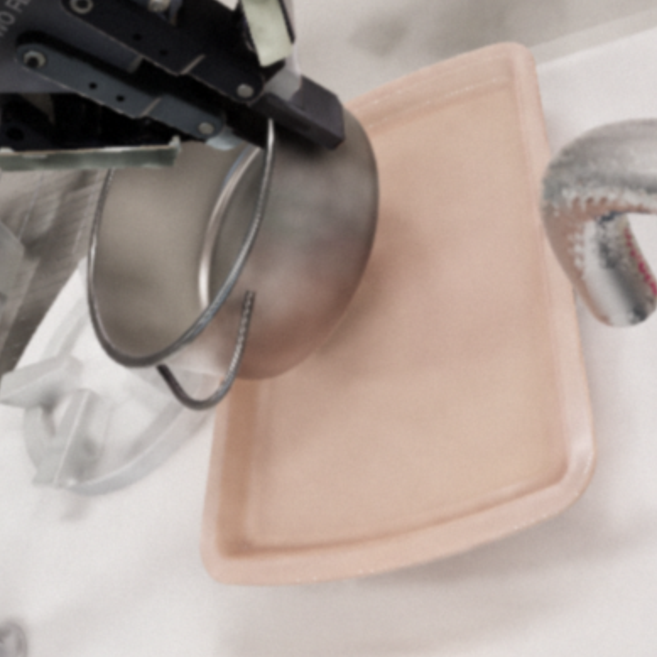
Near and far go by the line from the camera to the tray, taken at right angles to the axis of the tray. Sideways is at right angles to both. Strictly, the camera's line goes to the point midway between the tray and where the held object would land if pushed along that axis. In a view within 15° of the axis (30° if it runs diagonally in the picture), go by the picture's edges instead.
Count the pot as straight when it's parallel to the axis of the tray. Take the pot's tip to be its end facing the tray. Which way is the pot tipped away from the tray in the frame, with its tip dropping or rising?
rising

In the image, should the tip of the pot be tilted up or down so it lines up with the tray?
down

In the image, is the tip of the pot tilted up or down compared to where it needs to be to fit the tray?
up

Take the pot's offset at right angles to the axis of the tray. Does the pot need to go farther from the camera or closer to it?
Closer to the camera, by 26.9 mm.
